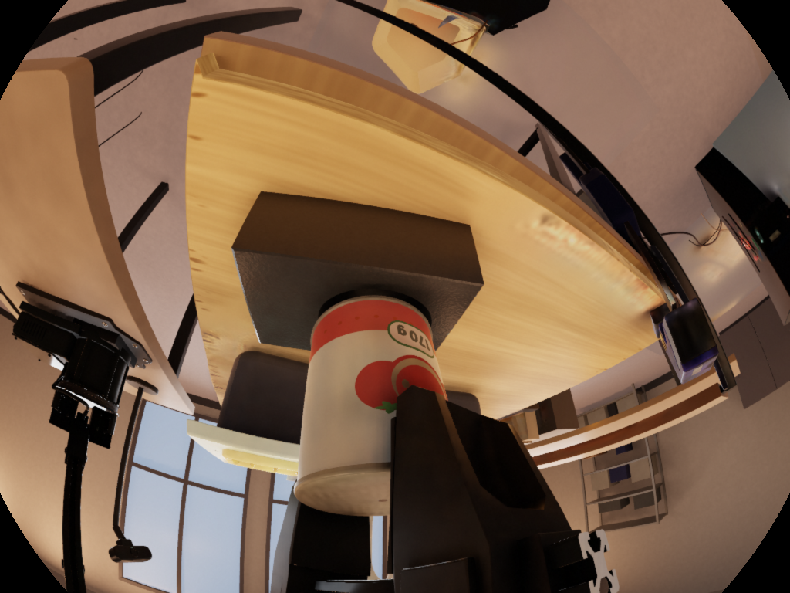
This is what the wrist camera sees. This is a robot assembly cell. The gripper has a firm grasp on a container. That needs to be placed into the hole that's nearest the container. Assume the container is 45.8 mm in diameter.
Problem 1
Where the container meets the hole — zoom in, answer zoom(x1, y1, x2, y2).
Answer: zoom(200, 240, 550, 590)
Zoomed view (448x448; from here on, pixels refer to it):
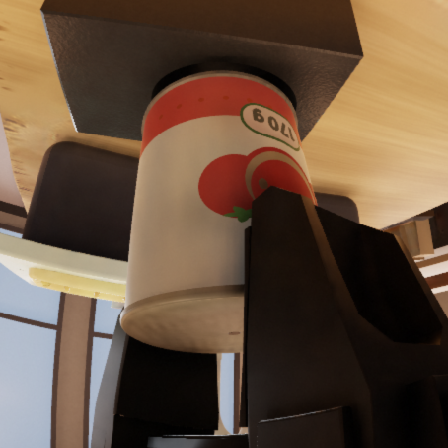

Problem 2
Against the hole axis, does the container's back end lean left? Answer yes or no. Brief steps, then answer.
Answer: Leading end at (219, 132)
50 mm back along its center line: (230, 295)
If it were straight, that would be at (212, 307)
The difference has a component of 16.6 px right
At about 4.36 px/mm, that's 16.6 / 4.36 = 3.8 mm
Its back end leans asin(3.8 / 50) = 4° that way, so its leading end points left
=> no

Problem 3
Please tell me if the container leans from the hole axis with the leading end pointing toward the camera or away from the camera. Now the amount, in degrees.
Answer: away, 17°

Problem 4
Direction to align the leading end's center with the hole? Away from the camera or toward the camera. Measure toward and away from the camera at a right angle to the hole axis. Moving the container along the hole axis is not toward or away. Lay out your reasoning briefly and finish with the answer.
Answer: Leading end at (219, 132), hole at (223, 107)
Gap along the axis ≈ 13.0 mm
Pushed straight in, it lands at (221, 95)
Its miss has a component of 12.1 px toward the camera
Scale that way ≈ 1.68 px/mm
Offset = 12.1 / 1.68 = 7.2 mm
=> away

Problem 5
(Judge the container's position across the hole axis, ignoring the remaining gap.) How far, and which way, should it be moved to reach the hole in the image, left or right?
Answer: 0.8 mm right

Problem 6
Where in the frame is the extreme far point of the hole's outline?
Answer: (221, 140)

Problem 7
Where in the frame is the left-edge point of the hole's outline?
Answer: (151, 103)

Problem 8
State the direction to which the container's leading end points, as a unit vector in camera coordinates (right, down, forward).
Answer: [-0.09, -0.60, 0.80]
